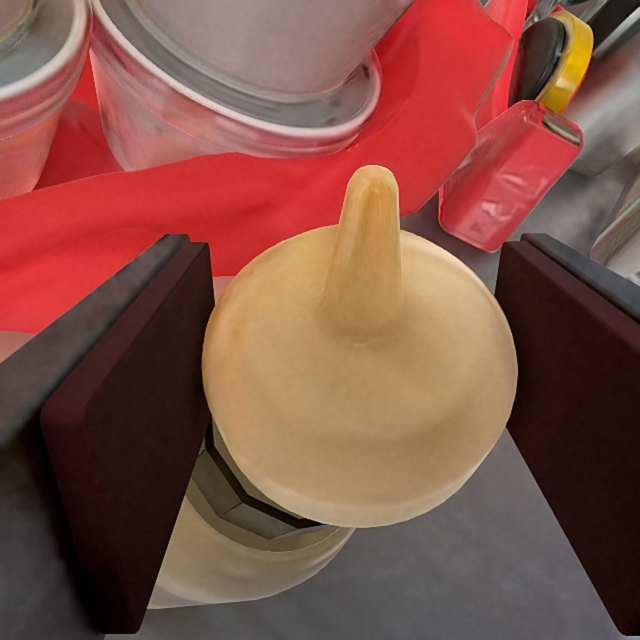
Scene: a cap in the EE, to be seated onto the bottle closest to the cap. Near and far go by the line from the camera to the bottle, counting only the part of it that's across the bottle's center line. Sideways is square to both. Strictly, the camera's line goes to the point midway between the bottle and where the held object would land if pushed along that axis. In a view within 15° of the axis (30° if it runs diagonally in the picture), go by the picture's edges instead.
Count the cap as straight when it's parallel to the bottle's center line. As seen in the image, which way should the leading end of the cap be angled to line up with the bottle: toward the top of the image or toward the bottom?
top
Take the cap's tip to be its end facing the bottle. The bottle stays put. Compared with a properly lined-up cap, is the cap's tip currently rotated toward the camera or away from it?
The tip is rotated 17.8° away from the camera.
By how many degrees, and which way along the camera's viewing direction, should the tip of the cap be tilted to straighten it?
17.8° toward the camera
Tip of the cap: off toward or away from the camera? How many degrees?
Away, 17.8°
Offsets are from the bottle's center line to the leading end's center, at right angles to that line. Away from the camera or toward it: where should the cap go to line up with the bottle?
Toward it
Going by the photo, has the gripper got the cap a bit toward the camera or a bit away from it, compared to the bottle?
A bit away from the camera, 3 mm.
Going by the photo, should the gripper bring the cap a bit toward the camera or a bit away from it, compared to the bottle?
A bit toward the camera, 3 mm.
